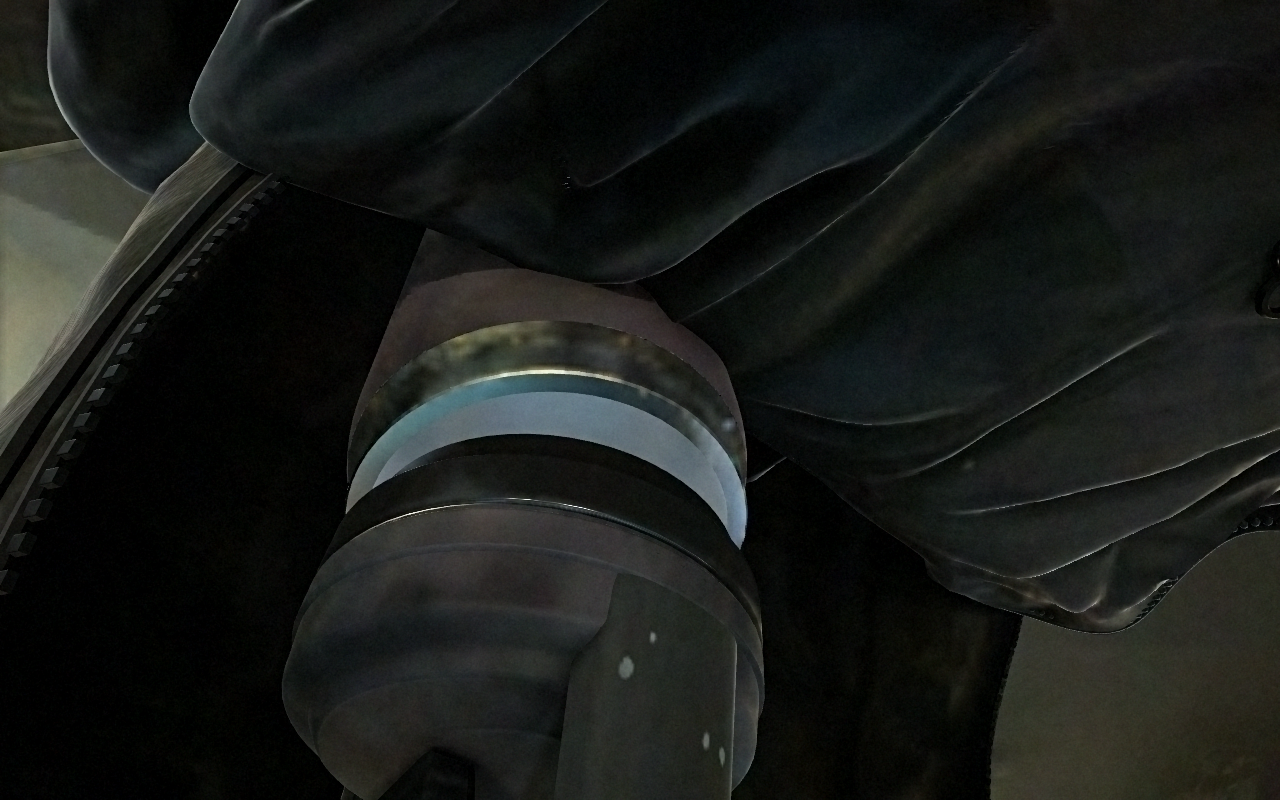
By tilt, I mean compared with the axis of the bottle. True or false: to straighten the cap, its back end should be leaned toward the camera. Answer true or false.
true
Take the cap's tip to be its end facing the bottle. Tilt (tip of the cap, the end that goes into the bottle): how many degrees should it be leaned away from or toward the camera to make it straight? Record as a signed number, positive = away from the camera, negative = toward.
6°
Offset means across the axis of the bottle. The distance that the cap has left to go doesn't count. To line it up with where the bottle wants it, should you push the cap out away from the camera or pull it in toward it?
Pull in
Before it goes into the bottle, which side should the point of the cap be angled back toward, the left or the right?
It should be angled back toward the left.
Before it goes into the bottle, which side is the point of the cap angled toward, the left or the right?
It's angled toward the right.
